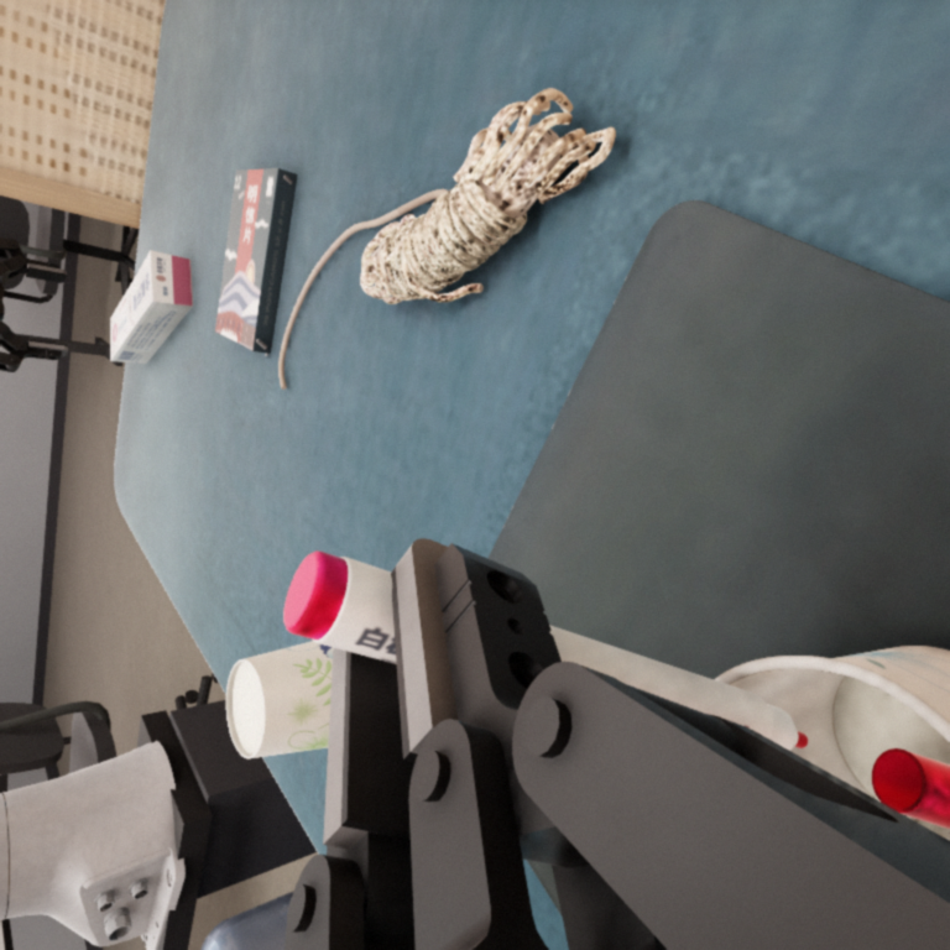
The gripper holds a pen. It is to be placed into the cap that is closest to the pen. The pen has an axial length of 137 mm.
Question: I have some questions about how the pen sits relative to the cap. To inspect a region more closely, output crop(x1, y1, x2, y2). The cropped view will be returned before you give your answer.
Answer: crop(650, 640, 930, 920)
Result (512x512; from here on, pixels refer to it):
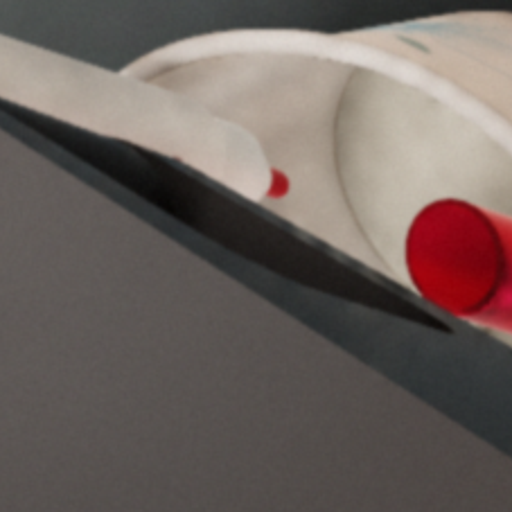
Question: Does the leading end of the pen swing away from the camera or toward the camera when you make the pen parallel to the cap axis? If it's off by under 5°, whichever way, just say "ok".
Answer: toward
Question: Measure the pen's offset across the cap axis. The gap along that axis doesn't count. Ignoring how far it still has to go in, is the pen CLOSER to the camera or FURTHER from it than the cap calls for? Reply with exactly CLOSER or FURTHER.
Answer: FURTHER
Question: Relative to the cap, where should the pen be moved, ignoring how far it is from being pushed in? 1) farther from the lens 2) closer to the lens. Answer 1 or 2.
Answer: 2
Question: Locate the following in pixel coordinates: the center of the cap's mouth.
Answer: (451, 255)
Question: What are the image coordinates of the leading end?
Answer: (280, 184)
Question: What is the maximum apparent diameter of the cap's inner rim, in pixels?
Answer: 104
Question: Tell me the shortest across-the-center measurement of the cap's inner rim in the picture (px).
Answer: 85
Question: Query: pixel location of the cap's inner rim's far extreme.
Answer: (410, 241)
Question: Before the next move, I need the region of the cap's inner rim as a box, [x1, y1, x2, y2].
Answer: [410, 205, 496, 307]
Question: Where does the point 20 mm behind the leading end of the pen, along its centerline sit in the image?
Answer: (192, 158)
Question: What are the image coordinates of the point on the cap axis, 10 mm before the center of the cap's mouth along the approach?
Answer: (397, 237)
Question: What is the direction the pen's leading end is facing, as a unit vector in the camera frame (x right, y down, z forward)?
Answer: [0.80, 0.36, 0.47]
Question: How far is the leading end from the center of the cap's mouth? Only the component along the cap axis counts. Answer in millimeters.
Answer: 29 mm
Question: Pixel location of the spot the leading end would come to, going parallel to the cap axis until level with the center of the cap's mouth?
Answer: (443, 238)
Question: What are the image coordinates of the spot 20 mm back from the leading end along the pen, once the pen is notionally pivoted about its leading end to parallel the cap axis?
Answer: (161, 145)
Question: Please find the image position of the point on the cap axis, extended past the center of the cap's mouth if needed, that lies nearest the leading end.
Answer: (287, 201)
